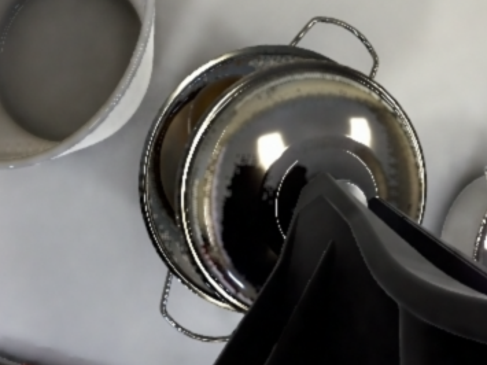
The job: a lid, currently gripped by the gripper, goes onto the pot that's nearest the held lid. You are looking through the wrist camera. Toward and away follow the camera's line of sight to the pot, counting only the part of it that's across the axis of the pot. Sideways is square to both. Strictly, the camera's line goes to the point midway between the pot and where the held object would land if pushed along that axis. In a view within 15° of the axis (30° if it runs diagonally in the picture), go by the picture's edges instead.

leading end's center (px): (315, 198)
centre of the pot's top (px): (281, 185)
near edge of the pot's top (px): (151, 122)
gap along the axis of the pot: 3 mm
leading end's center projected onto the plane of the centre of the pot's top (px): (312, 197)
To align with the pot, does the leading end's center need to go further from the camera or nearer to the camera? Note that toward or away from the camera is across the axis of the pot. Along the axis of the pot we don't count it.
nearer
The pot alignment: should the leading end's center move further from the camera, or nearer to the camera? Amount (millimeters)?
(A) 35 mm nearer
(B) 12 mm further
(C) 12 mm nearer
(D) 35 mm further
C
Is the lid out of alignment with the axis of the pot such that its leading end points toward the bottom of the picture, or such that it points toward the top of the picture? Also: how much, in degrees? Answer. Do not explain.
0.0°
